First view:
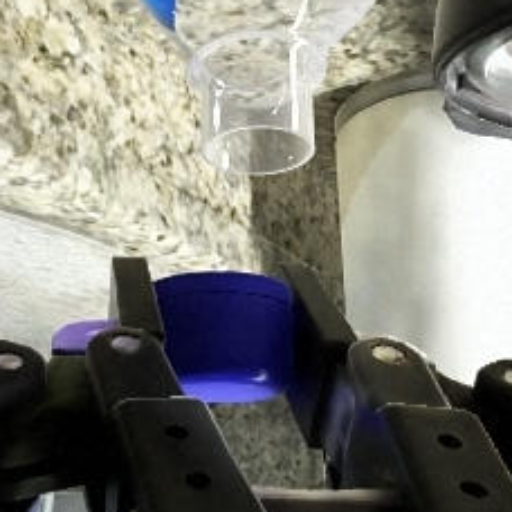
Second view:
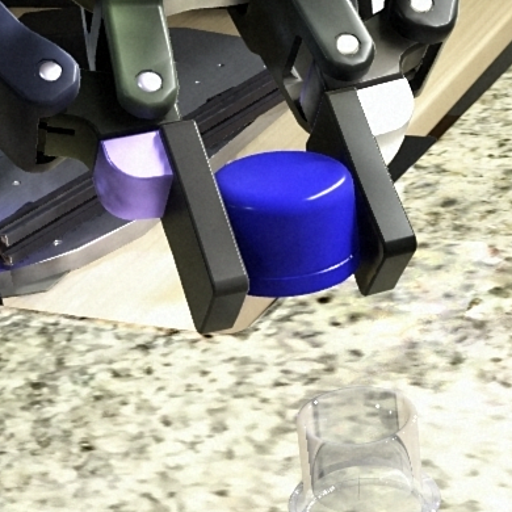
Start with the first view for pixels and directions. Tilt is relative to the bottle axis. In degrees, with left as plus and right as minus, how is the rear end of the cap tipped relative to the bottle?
-2°

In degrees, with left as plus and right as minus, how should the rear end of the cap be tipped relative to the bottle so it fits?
+2°

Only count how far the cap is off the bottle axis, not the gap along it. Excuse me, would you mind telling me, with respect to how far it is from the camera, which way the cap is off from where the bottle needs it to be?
Too near the camera

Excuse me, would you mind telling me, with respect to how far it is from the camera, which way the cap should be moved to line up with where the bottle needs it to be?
Farther from the camera

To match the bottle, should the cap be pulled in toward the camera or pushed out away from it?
Pushed out

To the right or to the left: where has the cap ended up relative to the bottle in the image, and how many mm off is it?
To the left, 8.9 mm
